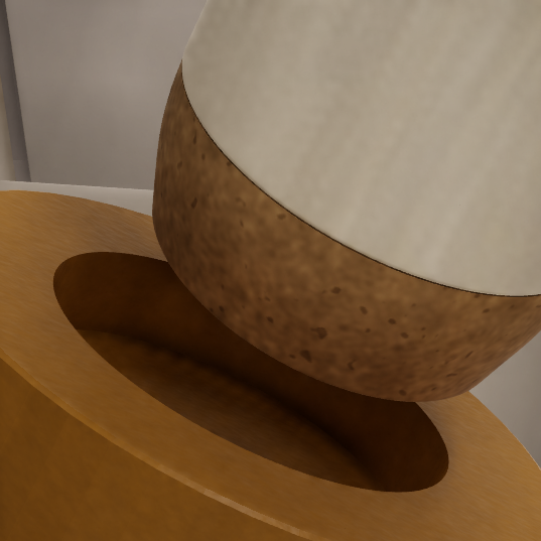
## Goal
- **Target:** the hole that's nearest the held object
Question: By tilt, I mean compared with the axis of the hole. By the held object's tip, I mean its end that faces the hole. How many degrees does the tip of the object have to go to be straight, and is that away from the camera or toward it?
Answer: 12°, toward the camera

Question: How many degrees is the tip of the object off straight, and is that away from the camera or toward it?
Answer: 12°, away from the camera

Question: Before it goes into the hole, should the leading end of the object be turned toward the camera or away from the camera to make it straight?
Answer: toward

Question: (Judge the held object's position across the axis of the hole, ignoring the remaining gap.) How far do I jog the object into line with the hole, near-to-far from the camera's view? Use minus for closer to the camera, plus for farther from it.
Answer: -11.2 mm

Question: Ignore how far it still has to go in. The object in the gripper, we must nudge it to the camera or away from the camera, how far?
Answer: To the camera, 11.2 mm.

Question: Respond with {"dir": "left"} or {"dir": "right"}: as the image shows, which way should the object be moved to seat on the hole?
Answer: {"dir": "left"}

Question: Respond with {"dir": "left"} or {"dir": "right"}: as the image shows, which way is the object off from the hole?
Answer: {"dir": "right"}
